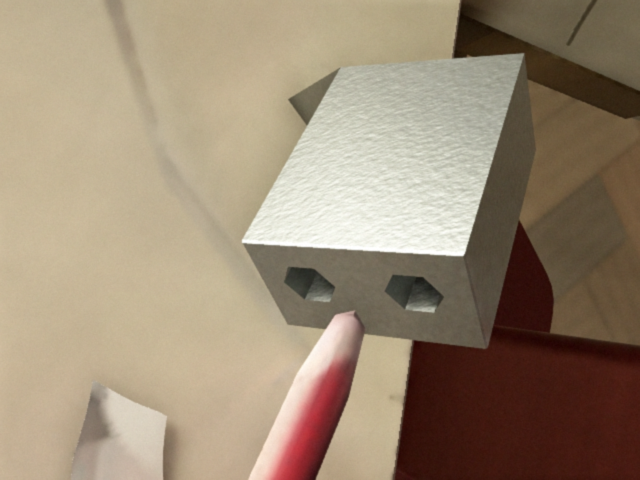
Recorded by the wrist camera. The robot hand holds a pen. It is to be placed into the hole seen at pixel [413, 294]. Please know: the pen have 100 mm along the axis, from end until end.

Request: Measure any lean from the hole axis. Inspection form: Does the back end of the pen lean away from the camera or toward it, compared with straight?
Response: The back end leans 3° away from the camera.

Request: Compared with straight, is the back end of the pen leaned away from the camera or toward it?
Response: Away from the camera

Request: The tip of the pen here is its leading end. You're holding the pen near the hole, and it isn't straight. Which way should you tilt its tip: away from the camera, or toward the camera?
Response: away

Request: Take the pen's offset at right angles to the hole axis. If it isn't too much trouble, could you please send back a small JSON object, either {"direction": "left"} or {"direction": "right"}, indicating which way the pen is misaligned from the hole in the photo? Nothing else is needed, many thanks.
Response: {"direction": "left"}

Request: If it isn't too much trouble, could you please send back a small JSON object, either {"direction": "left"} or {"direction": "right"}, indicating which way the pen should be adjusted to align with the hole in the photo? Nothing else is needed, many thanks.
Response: {"direction": "right"}

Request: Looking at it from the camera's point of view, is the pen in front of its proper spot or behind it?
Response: front

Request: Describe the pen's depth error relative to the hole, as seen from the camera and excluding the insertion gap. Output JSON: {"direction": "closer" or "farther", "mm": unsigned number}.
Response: {"direction": "closer", "mm": 4.9}

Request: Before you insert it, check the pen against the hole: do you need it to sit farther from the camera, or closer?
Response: Farther
